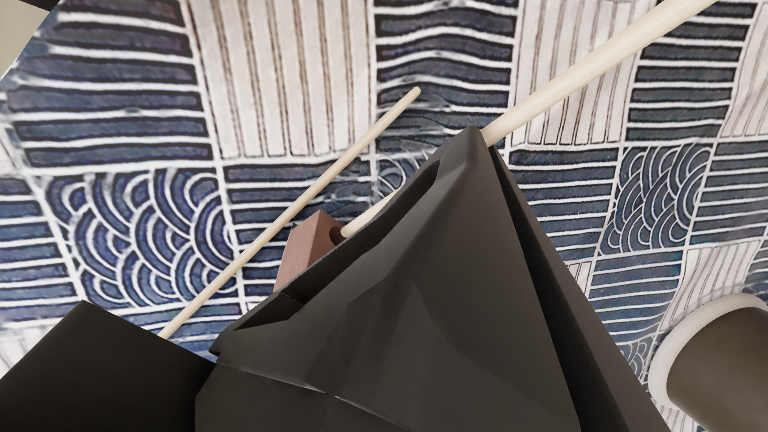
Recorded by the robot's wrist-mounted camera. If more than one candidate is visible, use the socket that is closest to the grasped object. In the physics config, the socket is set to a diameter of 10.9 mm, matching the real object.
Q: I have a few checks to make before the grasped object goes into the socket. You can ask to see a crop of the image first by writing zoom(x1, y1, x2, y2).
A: zoom(310, 180, 410, 280)
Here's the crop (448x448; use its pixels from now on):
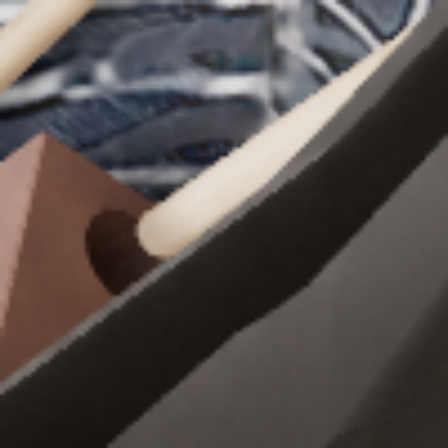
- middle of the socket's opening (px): x=126, y=256
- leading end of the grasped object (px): x=157, y=235
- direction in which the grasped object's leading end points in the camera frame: [-0.57, 0.36, 0.74]
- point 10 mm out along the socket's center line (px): x=192, y=215
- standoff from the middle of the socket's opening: 1.8 mm
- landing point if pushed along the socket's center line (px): x=146, y=242
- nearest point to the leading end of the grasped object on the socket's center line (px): x=137, y=249
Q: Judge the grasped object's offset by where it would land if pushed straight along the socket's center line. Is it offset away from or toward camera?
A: Away
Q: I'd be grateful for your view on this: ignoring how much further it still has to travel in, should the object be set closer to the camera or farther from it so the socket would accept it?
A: closer
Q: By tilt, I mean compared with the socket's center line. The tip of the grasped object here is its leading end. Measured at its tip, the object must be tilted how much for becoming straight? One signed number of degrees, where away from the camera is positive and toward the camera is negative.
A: -16°
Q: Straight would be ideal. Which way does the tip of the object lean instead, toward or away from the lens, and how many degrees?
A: Away from the lens, 16°
